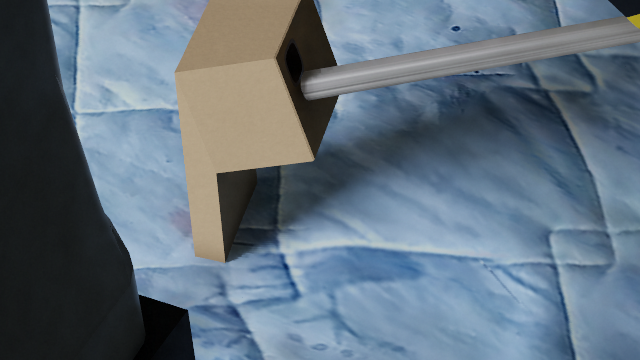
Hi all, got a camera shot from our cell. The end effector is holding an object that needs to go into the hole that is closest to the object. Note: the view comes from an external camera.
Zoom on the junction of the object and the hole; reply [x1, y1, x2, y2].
[270, 30, 420, 180]
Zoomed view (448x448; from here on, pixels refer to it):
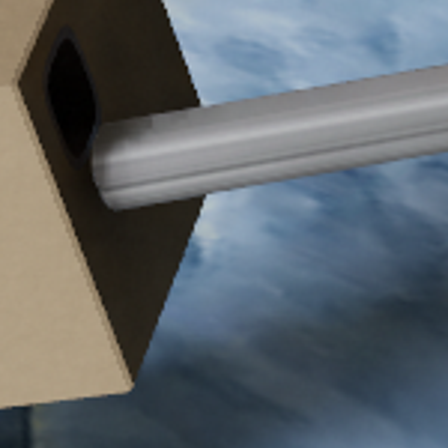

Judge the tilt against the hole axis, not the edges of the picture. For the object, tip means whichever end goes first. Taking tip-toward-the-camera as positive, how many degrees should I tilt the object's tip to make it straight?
-2 degrees

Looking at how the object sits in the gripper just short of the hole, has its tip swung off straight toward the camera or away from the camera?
Its tip has swung 2° toward the camera.

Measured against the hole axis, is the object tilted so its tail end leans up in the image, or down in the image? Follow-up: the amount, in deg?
up, 2°

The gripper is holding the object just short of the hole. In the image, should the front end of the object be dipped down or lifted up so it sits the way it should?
up

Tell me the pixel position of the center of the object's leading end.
(102,168)

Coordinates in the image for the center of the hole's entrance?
(72,97)

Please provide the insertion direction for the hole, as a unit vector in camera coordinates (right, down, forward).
[-0.92, 0.11, 0.37]

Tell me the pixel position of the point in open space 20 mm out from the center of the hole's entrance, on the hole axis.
(269,69)

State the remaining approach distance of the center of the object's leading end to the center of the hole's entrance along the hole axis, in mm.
1 mm

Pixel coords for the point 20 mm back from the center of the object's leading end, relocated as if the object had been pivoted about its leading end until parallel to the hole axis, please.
(299,141)

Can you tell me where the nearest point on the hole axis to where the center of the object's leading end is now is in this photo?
(86,95)

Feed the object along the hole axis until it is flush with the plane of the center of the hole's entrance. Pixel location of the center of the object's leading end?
(88,170)
